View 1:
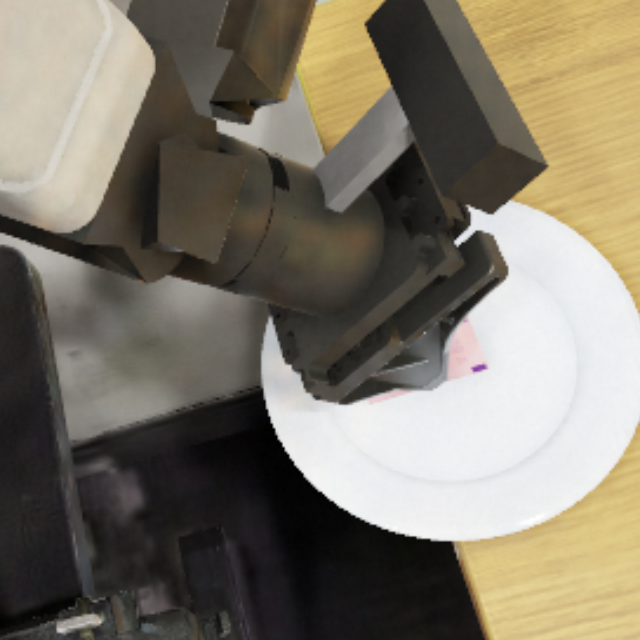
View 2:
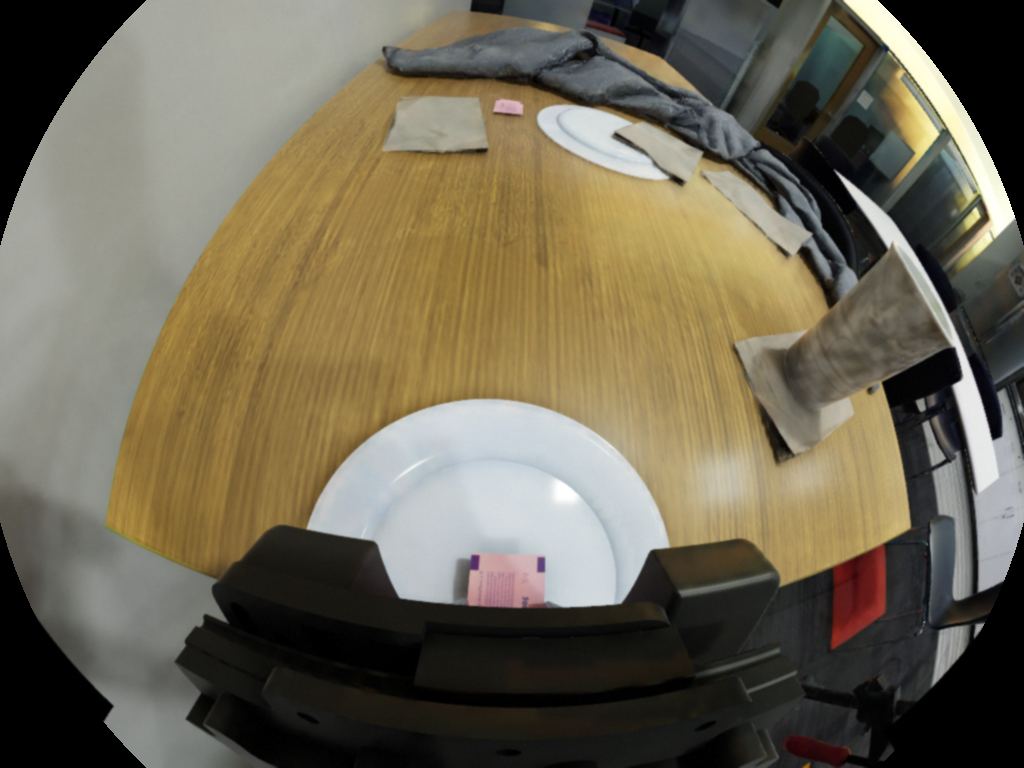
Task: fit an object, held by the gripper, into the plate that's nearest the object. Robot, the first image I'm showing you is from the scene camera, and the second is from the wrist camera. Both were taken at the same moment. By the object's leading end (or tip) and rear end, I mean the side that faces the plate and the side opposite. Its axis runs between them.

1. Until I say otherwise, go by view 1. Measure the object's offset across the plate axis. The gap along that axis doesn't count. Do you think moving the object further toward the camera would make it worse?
Yes
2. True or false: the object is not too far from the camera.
True
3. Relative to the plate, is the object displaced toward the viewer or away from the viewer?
Toward the viewer
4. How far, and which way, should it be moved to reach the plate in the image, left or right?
13 mm right
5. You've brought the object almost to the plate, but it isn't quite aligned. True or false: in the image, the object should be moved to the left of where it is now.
False
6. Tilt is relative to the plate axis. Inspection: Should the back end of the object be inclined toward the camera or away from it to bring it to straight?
The back end should be inclined 8° toward the camera.
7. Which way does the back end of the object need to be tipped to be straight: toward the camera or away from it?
The back end needs to be tipped toward the camera.
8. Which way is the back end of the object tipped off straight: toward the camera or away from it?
The back end is tipped away from the camera.
